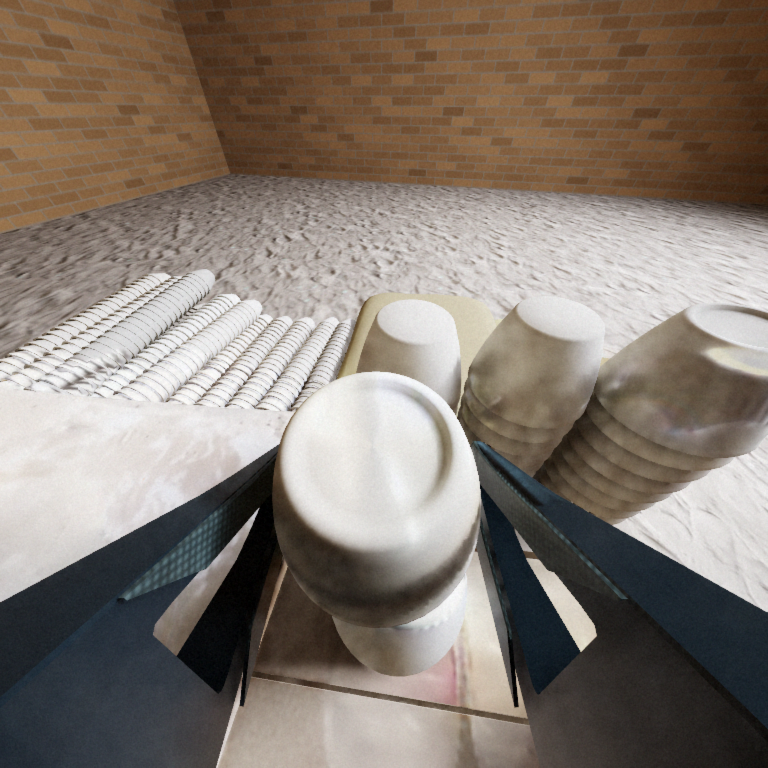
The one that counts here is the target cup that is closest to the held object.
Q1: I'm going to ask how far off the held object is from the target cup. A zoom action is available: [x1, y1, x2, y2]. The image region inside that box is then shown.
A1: [240, 320, 600, 680]
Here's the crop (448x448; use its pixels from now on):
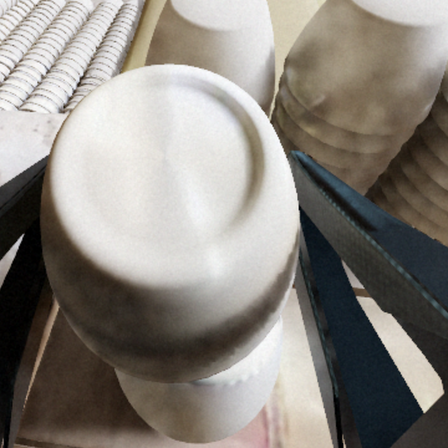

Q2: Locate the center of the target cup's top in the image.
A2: (201, 292)

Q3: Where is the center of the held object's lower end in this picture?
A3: (173, 222)

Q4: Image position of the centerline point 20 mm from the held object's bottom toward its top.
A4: (170, 200)

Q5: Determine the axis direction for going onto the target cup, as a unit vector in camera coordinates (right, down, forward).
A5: [0.00, 0.69, 0.72]

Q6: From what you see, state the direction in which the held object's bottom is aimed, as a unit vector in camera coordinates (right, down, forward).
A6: [0.02, 0.60, 0.80]

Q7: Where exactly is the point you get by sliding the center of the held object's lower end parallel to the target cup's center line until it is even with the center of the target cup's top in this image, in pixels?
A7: (173, 248)

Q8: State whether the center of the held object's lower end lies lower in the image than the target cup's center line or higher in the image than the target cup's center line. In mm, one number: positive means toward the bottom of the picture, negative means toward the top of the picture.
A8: -13

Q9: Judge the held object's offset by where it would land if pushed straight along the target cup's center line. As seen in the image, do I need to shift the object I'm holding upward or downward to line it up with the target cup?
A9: downward

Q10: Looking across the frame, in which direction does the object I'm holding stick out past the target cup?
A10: To the left.

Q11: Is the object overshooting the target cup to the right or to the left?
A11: left

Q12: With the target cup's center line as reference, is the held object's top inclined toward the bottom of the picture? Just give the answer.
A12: yes

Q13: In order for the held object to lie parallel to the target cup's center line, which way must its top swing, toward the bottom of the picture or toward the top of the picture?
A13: up

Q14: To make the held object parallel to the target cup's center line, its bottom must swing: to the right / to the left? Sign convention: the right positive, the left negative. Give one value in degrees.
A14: -1.3

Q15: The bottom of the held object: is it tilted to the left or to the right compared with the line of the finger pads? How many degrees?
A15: 0.7° right
